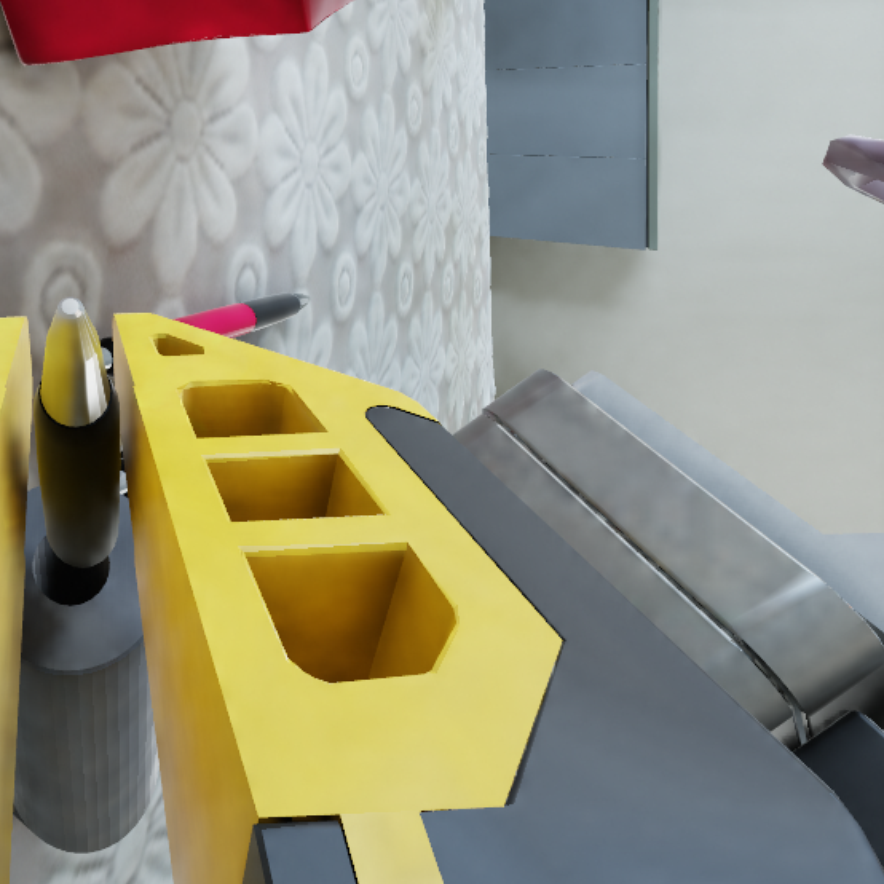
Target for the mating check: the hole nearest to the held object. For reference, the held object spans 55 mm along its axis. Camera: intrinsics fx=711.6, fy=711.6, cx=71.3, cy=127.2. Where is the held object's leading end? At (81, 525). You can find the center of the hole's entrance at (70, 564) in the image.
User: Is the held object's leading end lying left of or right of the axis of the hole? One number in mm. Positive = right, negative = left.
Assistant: 1.9
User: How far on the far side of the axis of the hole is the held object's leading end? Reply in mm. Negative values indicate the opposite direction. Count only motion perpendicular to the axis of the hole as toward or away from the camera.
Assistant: -0.3
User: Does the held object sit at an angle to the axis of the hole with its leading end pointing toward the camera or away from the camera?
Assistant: Away
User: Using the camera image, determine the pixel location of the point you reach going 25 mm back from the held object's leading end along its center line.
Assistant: (77, 450)
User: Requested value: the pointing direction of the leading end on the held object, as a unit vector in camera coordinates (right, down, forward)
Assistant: [0.03, 0.73, 0.68]
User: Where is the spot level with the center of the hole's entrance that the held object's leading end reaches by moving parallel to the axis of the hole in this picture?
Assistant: (83, 564)
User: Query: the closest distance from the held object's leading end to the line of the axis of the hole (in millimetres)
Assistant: 1.9
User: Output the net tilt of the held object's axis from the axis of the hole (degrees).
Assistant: 16
